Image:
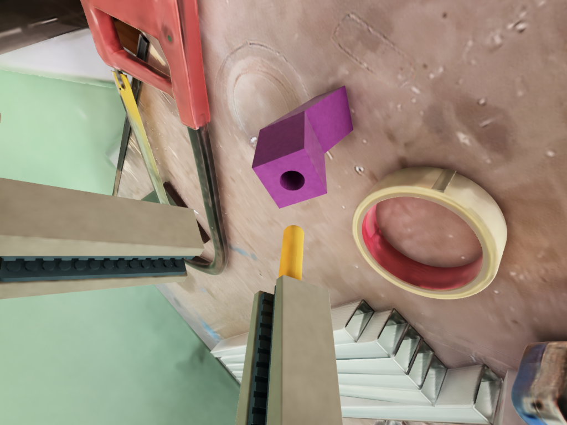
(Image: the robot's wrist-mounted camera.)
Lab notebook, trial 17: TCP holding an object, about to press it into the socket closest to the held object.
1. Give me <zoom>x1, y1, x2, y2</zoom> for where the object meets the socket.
<zoom>220, 160, 370, 310</zoom>
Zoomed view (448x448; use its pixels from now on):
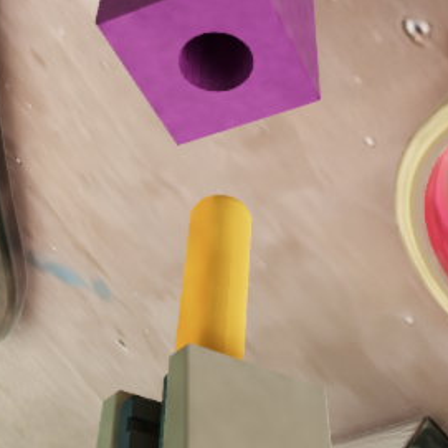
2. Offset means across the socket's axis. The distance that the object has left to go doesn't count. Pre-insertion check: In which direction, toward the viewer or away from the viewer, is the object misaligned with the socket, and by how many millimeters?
Away from the viewer, 3.0 mm
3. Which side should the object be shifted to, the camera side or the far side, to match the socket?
The camera side, 3.0 mm.
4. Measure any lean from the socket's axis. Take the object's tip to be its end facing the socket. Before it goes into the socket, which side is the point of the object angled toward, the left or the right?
It's angled toward the right.
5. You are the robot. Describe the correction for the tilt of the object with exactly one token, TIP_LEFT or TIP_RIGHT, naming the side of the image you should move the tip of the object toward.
TIP_LEFT
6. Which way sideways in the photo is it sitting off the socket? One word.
right
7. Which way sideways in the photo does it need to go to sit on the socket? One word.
left
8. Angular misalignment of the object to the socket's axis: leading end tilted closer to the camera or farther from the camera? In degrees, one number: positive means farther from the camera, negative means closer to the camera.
-5
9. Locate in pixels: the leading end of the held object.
(221, 203)
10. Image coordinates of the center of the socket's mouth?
(215, 62)
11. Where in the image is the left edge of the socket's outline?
(178, 61)
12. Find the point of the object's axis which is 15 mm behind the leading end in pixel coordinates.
(214, 289)
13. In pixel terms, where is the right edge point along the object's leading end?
(248, 205)
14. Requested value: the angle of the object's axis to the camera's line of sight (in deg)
52
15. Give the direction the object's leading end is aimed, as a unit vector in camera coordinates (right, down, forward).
[0.09, -0.76, 0.65]
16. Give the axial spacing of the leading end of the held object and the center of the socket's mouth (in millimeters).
29.7
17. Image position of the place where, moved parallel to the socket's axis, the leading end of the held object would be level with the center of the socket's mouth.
(226, 77)
